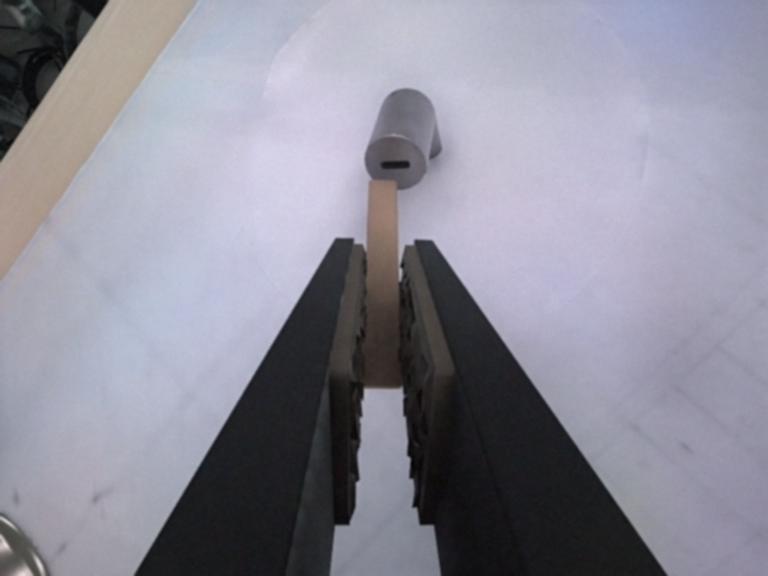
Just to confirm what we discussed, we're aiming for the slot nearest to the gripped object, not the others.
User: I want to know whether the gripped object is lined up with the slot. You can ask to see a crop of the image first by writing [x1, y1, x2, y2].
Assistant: [320, 130, 450, 260]
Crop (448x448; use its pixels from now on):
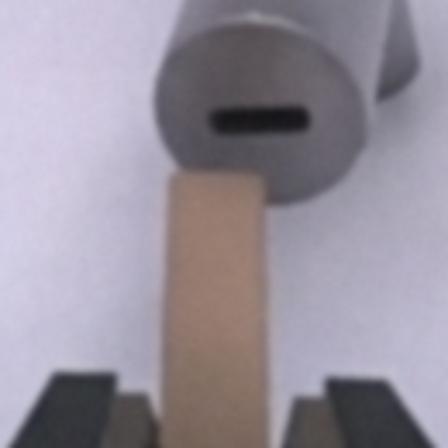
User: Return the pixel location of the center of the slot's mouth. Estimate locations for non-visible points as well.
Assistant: (259, 120)
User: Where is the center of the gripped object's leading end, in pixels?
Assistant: (216, 177)
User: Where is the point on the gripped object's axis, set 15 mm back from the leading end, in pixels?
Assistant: (215, 301)
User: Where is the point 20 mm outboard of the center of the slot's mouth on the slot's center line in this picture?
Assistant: (218, 278)
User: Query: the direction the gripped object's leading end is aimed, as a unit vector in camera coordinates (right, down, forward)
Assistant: [0.00, -0.83, 0.55]
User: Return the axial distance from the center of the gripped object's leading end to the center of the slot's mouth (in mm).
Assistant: 4 mm
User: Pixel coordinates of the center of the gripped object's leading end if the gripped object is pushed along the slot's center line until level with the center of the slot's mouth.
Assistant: (223, 149)
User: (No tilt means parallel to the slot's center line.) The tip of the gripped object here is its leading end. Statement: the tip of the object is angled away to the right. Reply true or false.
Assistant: false
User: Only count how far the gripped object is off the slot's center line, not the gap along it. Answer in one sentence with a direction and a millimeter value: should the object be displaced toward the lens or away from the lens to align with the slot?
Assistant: It should be displaced 4 mm toward the lens.
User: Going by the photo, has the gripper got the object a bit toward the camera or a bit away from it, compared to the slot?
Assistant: A bit away from the camera, 4 mm.
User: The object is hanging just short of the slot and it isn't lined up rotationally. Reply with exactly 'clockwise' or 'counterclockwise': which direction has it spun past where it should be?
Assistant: clockwise
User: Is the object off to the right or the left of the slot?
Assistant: It's off to the left.
